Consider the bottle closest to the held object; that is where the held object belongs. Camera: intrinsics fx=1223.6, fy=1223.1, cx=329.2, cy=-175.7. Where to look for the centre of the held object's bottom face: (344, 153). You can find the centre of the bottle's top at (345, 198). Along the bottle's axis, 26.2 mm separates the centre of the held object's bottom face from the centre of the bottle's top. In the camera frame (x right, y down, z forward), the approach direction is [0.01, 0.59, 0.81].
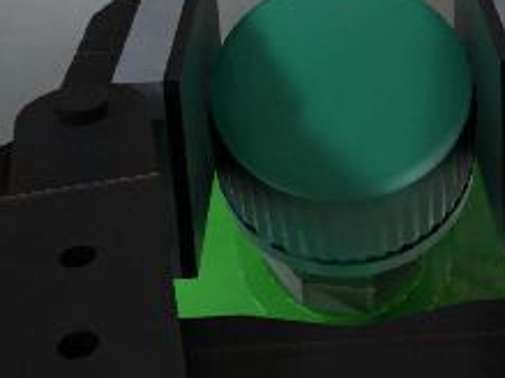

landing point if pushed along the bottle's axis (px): (344, 224)
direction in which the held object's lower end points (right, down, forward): [0.04, 0.71, 0.70]
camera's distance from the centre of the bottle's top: 18.1 cm

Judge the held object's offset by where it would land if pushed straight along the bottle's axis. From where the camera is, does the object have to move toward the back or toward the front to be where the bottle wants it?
back

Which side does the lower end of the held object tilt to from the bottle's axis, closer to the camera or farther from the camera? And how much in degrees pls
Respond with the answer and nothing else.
9° closer

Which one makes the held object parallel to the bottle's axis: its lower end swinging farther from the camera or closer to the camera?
farther
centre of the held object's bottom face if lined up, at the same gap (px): (346, 124)
